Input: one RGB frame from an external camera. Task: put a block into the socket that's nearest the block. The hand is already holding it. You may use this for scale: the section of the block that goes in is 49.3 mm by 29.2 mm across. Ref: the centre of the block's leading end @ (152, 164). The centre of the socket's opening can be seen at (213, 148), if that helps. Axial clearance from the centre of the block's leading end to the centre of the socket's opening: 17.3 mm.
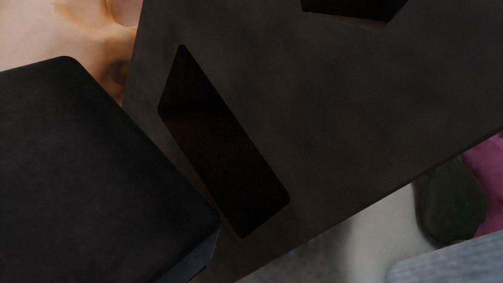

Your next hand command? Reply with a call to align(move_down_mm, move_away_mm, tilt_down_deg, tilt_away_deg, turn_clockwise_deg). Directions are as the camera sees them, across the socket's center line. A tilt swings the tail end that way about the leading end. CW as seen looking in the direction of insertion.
align(1.1, 1.1, -12, -8, 8)
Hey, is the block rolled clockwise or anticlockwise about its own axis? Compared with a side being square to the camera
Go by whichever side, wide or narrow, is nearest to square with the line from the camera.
Anticlockwise
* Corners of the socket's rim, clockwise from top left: (180, 39), (293, 200), (241, 240), (156, 111)
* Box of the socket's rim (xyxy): [156, 39, 293, 240]
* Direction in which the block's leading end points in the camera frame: [0.61, -0.51, 0.60]
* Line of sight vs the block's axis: 77 degrees
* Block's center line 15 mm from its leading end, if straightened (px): (76, 189)
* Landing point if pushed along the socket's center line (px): (214, 144)
